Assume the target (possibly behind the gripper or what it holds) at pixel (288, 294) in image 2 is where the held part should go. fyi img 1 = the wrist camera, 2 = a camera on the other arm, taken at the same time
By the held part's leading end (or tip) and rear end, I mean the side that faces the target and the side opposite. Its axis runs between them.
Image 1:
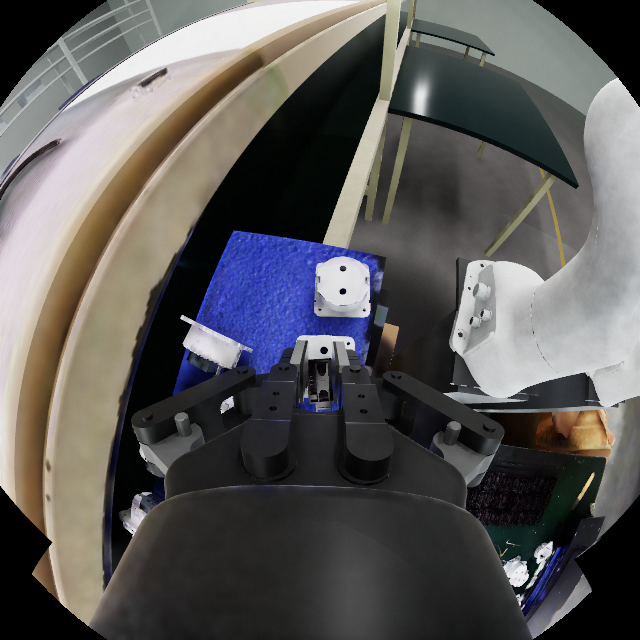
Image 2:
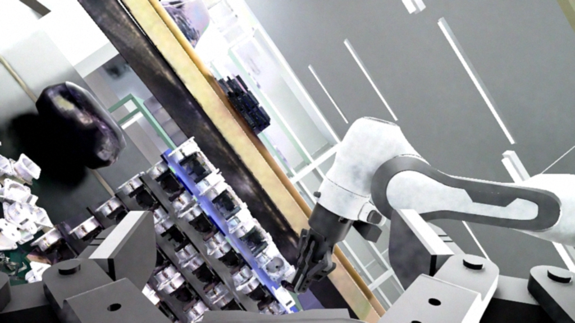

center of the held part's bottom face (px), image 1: x=321, y=381
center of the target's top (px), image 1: x=323, y=364
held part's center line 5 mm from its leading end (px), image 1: x=321, y=383
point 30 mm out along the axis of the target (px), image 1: x=321, y=357
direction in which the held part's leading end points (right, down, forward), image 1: [0.01, -0.03, 1.00]
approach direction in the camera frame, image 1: [0.06, 0.29, 0.95]
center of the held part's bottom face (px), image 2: x=287, y=287
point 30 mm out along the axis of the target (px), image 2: x=301, y=284
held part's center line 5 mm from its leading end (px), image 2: x=289, y=285
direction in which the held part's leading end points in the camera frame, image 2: [-0.60, 0.79, 0.09]
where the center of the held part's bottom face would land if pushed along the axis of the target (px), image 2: x=285, y=290
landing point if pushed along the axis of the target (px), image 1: x=321, y=382
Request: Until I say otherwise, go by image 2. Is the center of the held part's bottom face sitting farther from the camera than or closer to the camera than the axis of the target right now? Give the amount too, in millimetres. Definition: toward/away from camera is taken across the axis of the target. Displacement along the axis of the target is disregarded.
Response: closer, 7.3 mm
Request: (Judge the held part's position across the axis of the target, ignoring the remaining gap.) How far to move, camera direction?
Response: 7.3 mm away from the camera.
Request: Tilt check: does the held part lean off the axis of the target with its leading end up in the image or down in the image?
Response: down
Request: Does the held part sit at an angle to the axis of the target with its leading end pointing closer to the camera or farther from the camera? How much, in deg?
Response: farther, 14°
